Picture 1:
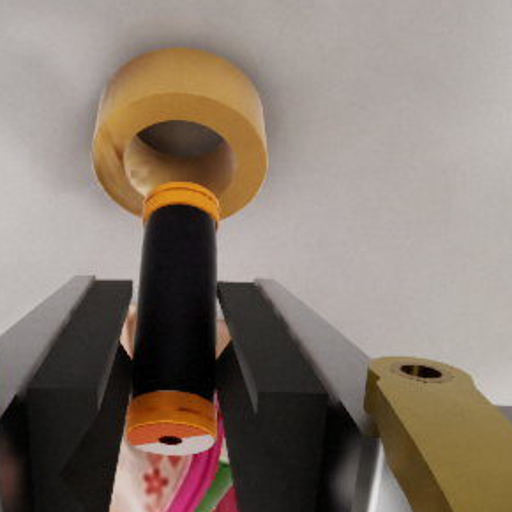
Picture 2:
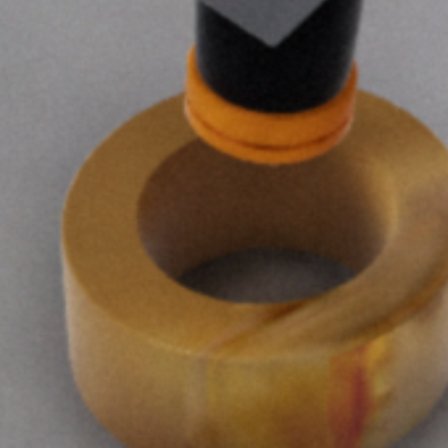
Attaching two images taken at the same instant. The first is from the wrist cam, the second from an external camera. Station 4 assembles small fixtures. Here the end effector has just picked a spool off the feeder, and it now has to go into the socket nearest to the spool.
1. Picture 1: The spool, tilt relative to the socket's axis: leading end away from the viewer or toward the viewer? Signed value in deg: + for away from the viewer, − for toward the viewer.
-4.6

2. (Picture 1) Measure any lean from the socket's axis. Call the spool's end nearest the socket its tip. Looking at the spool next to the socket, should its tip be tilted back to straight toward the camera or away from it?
Its tip should be tilted back away from the camera.

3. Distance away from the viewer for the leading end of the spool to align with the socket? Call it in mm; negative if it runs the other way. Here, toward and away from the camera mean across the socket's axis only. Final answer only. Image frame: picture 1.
-0.5

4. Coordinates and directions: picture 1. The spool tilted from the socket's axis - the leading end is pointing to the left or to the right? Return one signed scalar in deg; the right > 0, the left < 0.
0.3
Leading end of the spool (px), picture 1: (181, 205)
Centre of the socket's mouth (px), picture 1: (179, 165)
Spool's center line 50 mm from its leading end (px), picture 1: (172, 400)
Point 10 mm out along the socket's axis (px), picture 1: (178, 192)
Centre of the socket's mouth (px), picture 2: (266, 209)
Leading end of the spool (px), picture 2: (268, 109)
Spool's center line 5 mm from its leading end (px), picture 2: (272, 73)
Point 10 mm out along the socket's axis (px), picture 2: (266, 142)
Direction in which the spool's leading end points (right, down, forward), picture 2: [-0.10, 0.71, 0.70]
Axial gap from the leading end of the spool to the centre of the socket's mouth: 14.1 mm
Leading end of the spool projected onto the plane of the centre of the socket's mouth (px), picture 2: (269, 204)
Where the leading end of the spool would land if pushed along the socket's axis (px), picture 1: (182, 166)

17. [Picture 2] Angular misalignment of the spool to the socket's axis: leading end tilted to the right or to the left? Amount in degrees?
Left, 4.5 degrees
